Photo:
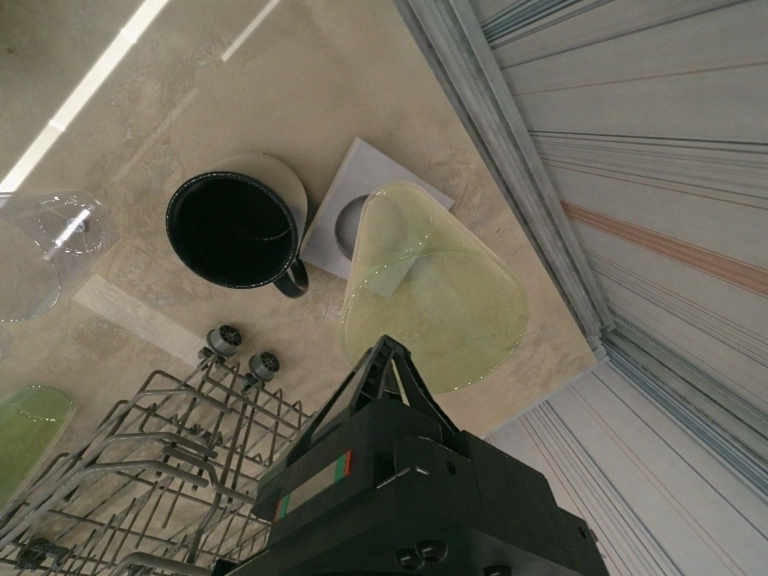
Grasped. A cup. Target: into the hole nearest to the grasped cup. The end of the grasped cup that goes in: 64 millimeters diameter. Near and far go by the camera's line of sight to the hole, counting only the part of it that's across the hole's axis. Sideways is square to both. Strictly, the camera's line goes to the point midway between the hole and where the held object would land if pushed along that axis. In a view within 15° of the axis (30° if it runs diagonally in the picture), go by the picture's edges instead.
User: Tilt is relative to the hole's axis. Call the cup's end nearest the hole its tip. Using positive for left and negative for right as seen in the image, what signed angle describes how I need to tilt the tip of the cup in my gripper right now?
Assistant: 7°

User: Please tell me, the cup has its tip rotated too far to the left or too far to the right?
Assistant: Too far to the right.

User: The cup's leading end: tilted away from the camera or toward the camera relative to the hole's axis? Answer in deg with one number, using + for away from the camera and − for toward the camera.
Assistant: -1
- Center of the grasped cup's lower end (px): (398, 218)
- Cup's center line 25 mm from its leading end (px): (402, 230)
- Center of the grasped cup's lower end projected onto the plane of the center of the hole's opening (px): (393, 211)
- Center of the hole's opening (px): (372, 232)

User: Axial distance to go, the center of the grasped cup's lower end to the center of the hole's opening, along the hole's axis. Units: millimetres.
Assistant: Hard to tell from this far: about 6 to 35 mm. A closer look would help.
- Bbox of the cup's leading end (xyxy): [360, 180, 435, 252]
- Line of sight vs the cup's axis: 21 deg
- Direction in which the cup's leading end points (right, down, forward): [-0.07, -0.54, 0.84]

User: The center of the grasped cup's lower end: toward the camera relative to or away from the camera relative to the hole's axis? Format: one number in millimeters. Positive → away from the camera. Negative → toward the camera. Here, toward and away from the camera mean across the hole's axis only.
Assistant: -6.3

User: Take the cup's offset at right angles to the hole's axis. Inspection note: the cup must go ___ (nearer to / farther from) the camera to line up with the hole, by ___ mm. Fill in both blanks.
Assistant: Farther from, 6.3 mm
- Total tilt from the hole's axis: 7 deg
